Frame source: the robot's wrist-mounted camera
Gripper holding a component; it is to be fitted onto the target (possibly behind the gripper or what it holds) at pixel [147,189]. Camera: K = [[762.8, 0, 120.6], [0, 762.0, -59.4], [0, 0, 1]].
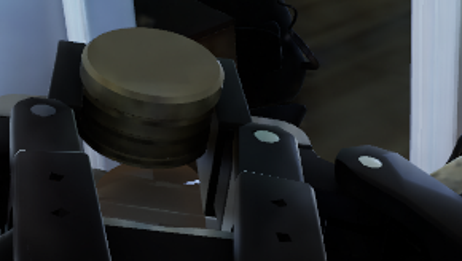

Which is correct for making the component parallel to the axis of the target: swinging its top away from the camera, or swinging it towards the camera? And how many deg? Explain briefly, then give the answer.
Leading end at (142, 125)
10 mm back along its center line: (149, 86)
If it were straight, that would be at (138, 85)
The difference has a component of 1.3 px towards the camera
At about 2.24 px/mm, that's 1.3 / 2.24 = 0.6 mm
Its top leans asin(0.6 / 10) = 3° that way, so its leading end points away from the camera
Answer: Away, 3°

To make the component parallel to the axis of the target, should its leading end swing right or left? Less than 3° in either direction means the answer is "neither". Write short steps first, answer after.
Leading end at (142, 125)
10 mm back along its center line: (149, 86)
If it were straight, that would be at (138, 85)
The difference has a component of 10.7 px right
At about 4.57 px/mm, that's 10.7 / 4.57 = 2.3 mm
Its top leans asin(2.3 / 10) = 13° that way, so its leading end points left
Answer: Right
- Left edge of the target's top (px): (93, 195)
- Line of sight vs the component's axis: 56°
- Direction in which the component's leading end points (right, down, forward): [-0.13, 0.93, 0.35]
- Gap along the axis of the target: 16.4 mm
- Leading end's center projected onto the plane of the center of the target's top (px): (150, 187)
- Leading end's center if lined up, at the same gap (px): (140, 126)
